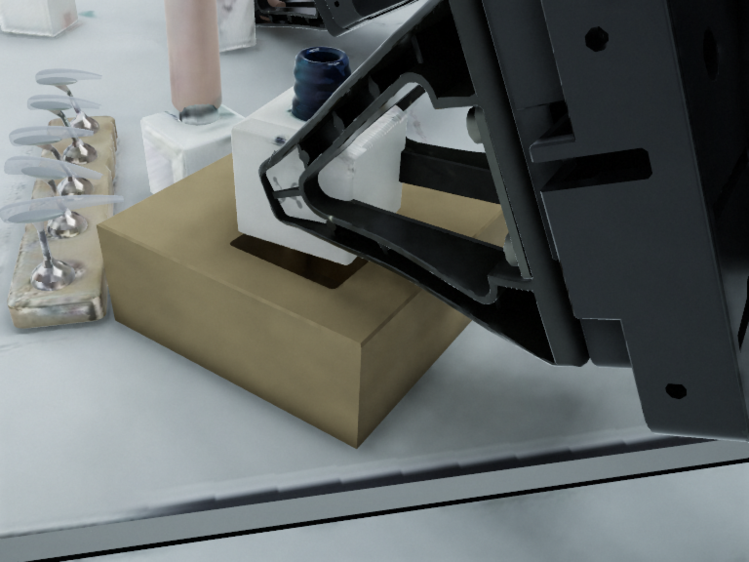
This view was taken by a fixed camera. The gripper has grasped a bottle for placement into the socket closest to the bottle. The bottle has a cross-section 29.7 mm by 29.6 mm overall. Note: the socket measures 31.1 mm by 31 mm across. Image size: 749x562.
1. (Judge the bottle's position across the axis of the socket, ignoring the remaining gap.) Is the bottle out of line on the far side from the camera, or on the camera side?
On the far side from the camera, 2 mm.
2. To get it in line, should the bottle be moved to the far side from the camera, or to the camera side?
To the camera side, 2 mm.
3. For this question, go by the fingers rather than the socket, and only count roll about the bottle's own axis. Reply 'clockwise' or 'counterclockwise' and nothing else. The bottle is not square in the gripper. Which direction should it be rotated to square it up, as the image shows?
clockwise
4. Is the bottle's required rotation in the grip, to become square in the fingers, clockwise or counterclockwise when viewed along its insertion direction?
Clockwise
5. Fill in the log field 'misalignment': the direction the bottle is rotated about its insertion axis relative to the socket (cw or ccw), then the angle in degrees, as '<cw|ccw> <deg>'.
ccw 7.8
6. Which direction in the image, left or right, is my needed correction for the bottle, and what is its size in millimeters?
Left, 1 mm
